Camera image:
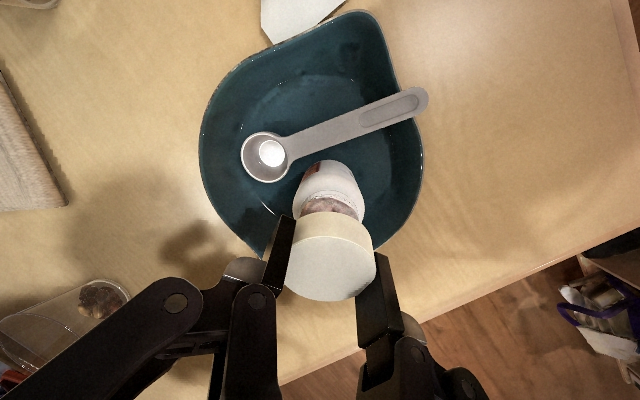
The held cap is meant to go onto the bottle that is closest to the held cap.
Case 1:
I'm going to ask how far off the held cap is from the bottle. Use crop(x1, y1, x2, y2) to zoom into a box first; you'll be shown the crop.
crop(240, 160, 380, 300)
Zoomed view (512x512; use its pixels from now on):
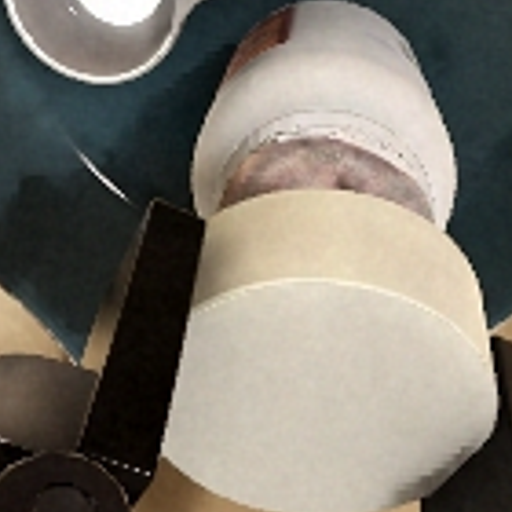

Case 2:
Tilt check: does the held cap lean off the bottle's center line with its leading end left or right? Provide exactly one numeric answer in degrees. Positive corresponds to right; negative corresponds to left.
1

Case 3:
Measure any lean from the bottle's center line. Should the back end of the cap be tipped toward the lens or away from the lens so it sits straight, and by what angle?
Toward the lens, 14°

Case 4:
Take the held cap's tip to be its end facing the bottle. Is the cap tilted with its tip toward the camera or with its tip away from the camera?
It's tilted 14° with its tip toward the camera.

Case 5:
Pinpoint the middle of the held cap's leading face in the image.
(319, 315)

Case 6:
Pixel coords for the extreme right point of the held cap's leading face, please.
(480, 319)

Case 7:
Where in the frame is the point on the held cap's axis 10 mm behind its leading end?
(317, 371)

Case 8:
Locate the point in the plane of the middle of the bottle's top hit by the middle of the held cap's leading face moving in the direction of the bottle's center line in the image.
(319, 244)
